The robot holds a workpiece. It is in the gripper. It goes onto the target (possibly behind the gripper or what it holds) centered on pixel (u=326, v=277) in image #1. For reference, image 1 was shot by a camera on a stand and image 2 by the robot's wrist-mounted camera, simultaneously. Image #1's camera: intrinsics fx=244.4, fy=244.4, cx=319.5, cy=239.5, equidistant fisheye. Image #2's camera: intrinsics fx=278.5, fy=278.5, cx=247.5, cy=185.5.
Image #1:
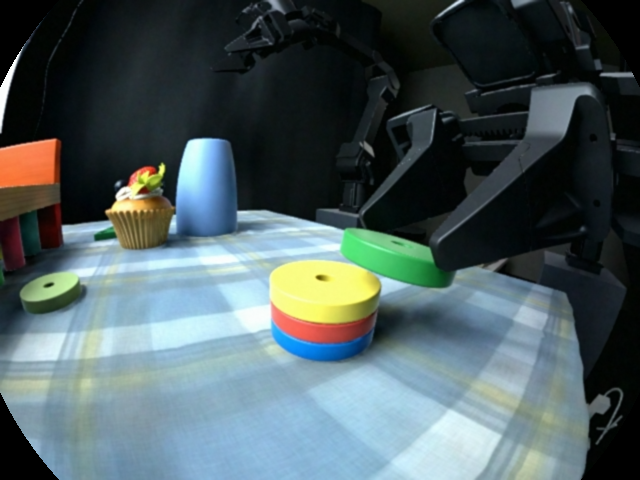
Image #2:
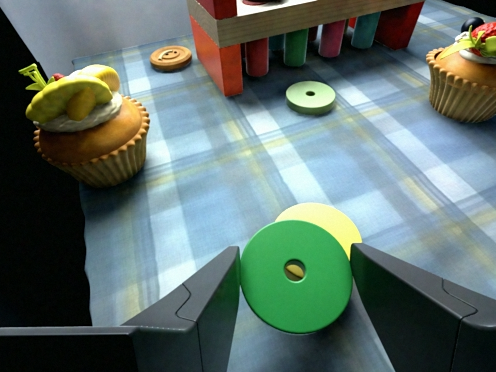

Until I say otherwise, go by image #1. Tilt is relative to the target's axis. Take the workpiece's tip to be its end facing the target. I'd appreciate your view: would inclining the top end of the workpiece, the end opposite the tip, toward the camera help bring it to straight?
Yes
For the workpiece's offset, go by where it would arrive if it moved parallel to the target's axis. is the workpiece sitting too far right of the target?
yes
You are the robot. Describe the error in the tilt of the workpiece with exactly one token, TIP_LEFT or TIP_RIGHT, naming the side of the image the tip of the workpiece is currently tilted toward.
TIP_LEFT
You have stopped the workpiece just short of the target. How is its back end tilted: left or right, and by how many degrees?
Right, 9.1°
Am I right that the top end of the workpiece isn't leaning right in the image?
No
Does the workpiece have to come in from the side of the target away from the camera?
No
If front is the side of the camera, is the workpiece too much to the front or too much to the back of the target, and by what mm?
Too much to the front, 2.1 mm.
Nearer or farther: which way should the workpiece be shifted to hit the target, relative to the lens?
Farther
